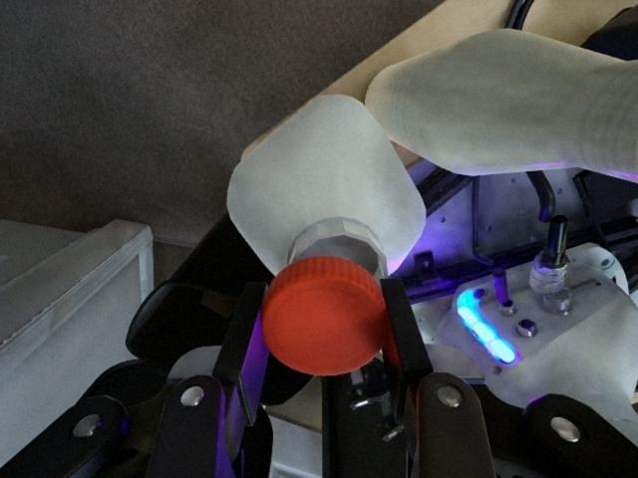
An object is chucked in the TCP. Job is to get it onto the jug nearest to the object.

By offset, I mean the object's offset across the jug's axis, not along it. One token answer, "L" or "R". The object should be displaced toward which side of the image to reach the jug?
R
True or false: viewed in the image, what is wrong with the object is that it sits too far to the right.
False
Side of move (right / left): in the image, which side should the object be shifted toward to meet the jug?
Right
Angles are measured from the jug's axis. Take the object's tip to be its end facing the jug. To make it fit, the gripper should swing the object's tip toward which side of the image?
Left
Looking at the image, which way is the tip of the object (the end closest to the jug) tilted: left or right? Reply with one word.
right
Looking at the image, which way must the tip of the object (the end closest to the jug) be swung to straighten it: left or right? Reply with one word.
left
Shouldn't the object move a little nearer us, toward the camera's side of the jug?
Yes
